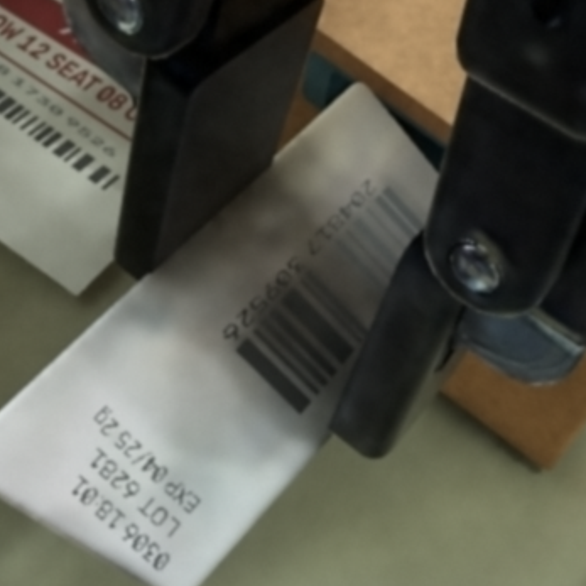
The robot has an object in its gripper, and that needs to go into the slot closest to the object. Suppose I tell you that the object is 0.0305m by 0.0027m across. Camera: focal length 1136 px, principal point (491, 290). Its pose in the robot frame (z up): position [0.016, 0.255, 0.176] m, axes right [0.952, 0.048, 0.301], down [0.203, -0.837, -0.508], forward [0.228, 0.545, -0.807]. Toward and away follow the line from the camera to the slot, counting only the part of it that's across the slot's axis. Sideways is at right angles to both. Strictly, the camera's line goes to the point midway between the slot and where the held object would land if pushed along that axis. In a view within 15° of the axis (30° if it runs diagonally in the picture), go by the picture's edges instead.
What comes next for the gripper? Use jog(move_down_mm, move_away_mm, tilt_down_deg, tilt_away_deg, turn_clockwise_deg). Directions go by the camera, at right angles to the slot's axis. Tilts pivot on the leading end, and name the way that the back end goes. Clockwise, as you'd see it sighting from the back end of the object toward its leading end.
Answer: jog(-0.6, 0.3, -1, 1, -24)
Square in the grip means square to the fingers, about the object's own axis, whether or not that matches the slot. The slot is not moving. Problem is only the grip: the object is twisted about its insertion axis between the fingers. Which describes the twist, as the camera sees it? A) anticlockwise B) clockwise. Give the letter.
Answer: B
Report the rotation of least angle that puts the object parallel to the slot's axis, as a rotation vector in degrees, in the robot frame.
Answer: [0, 0, -1]
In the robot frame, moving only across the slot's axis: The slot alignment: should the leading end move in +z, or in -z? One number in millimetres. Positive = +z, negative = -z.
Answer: 0
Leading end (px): (428, 166)
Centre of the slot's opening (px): (427, 160)
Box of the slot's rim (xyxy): [323, 67, 540, 253]
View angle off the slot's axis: 52°
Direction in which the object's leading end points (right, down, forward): [0.53, -0.61, 0.59]
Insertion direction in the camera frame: [0.54, -0.61, 0.58]
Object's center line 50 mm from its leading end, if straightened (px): (177, 403)
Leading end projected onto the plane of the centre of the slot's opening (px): (431, 163)
